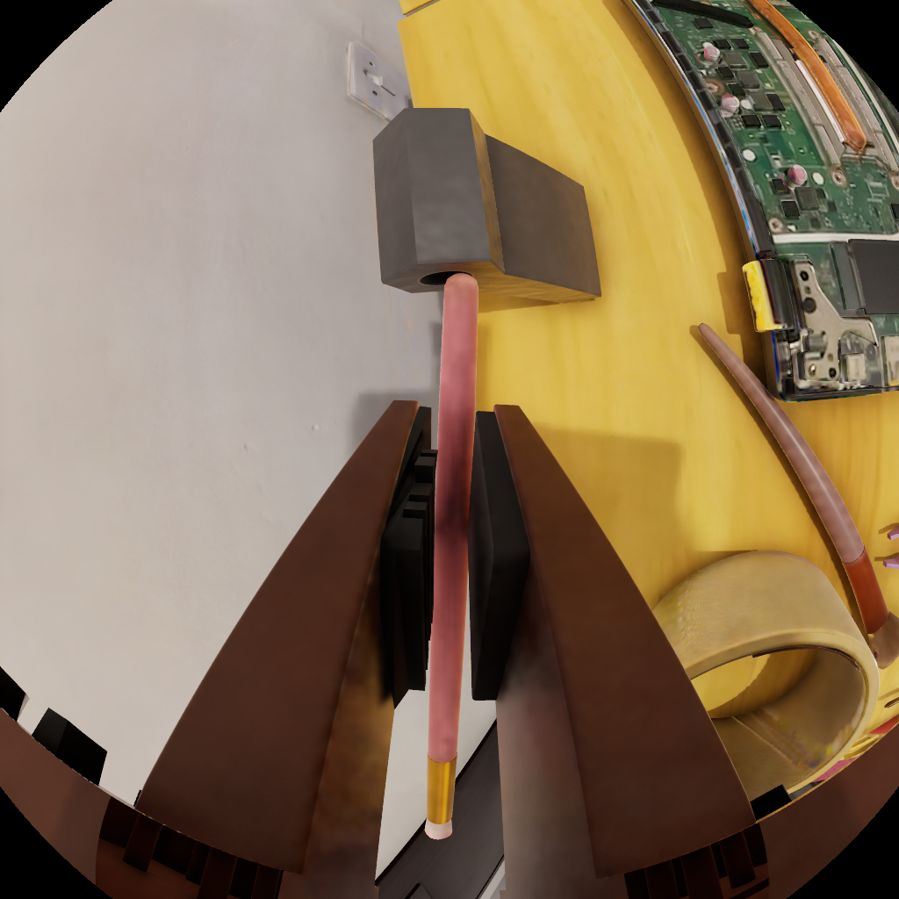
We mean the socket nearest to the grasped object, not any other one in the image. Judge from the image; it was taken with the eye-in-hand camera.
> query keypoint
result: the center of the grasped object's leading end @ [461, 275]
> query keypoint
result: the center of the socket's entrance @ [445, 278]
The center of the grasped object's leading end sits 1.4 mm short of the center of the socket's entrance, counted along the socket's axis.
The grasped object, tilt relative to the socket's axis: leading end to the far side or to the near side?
far side
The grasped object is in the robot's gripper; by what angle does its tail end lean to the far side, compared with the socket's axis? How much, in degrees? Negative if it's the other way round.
-9
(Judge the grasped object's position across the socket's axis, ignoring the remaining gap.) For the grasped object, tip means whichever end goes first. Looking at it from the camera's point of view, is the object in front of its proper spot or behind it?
front
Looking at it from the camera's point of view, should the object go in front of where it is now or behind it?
behind
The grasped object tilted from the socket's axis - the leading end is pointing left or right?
right
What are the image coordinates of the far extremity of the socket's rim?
[447, 284]
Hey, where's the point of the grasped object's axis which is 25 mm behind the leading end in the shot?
[457, 396]
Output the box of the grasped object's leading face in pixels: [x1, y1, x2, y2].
[446, 269, 477, 281]
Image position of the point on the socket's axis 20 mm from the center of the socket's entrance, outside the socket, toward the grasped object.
[454, 367]
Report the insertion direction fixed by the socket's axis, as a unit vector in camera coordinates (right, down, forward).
[-0.09, -0.98, -0.18]
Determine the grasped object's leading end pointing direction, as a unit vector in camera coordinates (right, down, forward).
[0.04, -1.00, -0.04]
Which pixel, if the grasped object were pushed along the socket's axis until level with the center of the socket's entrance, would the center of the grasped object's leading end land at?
[461, 269]
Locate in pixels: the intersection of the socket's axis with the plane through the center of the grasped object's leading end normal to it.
[446, 284]
